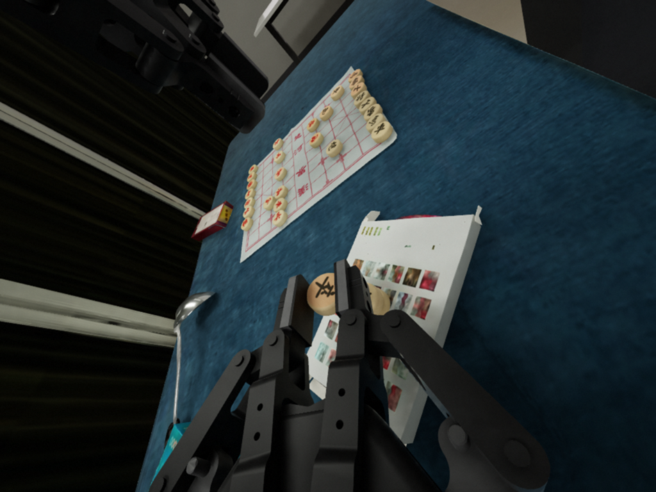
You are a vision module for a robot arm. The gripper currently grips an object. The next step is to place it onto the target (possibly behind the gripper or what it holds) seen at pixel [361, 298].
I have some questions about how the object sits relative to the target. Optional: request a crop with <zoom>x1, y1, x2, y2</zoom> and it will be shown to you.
<zoom>290, 260, 390, 360</zoom>
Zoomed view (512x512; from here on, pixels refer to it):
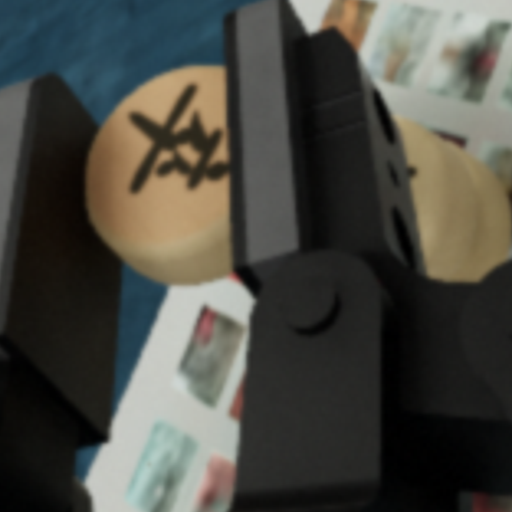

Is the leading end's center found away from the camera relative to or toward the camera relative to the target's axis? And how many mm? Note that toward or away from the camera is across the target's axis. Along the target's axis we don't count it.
2.0 mm toward
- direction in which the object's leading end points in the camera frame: [0.43, 0.62, 0.66]
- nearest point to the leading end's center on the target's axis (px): (226, 128)
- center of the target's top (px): (362, 198)
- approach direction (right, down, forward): [0.65, 0.43, 0.63]

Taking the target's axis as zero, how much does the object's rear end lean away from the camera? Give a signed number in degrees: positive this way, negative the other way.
-7.4

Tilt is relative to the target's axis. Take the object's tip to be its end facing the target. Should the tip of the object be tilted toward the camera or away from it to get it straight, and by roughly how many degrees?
Toward the camera, 7.4°

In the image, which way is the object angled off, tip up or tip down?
Tip down

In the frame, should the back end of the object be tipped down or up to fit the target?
down
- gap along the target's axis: 29.5 mm
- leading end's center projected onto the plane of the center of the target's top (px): (349, 257)
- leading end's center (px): (209, 192)
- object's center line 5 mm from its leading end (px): (192, 171)
